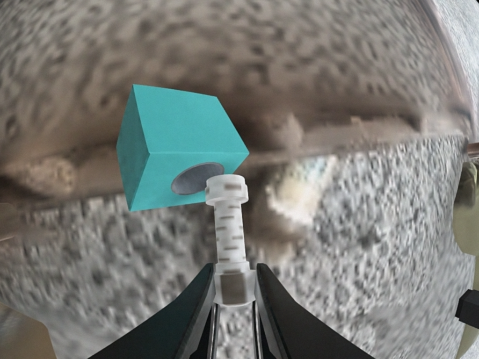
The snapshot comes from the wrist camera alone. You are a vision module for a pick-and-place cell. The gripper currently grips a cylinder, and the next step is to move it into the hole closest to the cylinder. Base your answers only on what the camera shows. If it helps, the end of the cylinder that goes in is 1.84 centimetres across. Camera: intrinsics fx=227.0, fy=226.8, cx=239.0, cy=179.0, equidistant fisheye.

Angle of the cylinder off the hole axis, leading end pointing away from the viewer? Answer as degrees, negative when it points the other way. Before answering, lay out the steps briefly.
If it were straight, the cylinder would be seen about 65° from end-on
It's seen about 72° from end-on
Its back end leans 72 - 65 = 7° away from the viewer, so its leading end points toward the viewer
Final answer: -7
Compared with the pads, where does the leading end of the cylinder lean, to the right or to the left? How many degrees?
Left, 5°
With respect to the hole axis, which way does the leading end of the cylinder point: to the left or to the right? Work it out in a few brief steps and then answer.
Leading end at [225, 179]
50 mm back along its center line: [235, 294]
If it were straight, that would be at [277, 284]
The difference has a component of 42.8 px to the left
At about 2.49 px/mm, that's 42.8 / 2.49 = 17.2 mm
Its back end leans asin(17.2 / 50) = 20° that way, so its leading end points to the right
Final answer: Right
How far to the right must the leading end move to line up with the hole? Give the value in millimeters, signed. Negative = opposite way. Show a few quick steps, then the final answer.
Leading end at [225, 179], hole at [198, 179]
Gap along the axis ≈ 5.0 mm
Pushed straight in, it lands at [221, 170]
Its miss has a component of 24.6 px to the right
Scale that way ≈ 2.21 px/mm
Offset = 24.6 / 2.21 = 11.1 mm
Final answer: -11.1
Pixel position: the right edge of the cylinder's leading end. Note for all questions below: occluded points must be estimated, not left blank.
[244, 178]
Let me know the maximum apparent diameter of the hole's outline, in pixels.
51 px
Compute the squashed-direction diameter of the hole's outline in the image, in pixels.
24 px
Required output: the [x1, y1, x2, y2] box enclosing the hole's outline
[173, 163, 221, 193]
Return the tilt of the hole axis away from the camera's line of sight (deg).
62°
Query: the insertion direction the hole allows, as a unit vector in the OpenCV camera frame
[-0.42, -0.82, 0.39]
